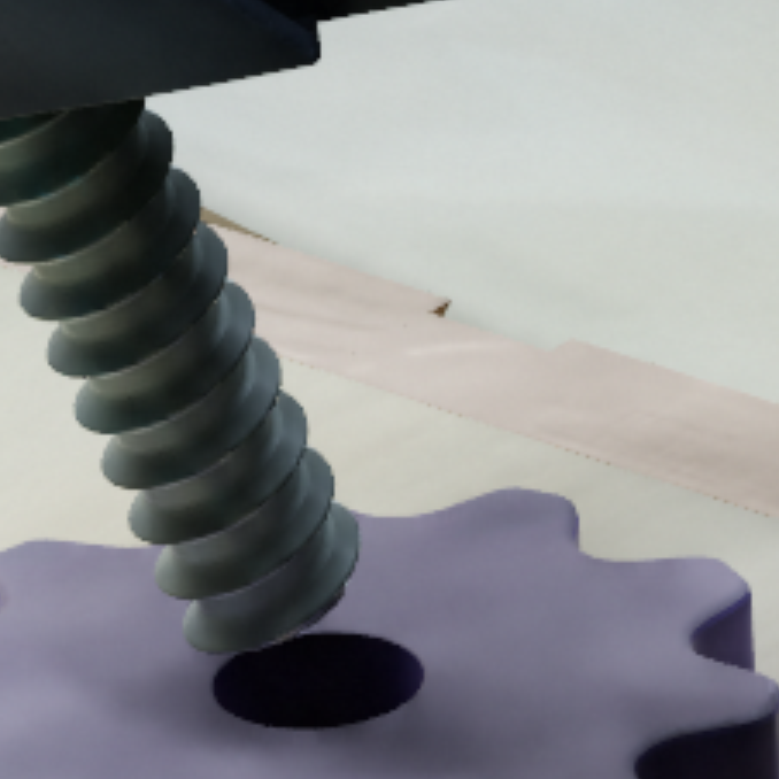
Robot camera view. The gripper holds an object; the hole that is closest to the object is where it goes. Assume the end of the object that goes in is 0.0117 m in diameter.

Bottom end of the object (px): [275, 608]
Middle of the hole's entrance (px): [318, 678]
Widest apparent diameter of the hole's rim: 211 px
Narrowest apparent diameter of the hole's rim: 95 px
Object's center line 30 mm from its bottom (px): [73, 192]
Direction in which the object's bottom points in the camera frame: [0.35, 0.77, 0.54]
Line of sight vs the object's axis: 58°
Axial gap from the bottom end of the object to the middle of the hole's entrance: 4.0 mm
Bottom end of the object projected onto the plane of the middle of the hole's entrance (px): [280, 671]
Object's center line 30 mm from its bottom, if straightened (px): [236, 126]
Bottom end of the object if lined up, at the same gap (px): [313, 615]
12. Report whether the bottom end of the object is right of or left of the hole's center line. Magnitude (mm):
Left, 2.1 mm
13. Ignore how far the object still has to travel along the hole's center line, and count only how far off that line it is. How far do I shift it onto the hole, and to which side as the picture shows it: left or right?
2.1 mm to the right
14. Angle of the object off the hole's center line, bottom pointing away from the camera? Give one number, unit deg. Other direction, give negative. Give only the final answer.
7
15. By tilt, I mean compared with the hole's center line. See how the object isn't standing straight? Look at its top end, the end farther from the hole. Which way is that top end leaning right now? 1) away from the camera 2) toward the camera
2
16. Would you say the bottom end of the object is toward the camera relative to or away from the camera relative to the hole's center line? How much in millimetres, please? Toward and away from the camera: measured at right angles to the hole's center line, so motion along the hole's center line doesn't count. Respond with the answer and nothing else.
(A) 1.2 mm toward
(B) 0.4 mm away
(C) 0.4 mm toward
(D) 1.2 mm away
D
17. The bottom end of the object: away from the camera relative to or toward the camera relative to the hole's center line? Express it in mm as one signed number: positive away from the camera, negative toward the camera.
1.2
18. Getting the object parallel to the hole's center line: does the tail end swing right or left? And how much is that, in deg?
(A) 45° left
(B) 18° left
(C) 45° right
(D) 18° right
D
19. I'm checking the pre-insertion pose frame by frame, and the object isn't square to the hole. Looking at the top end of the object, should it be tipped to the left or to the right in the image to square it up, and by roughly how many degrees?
To the right, about 18°
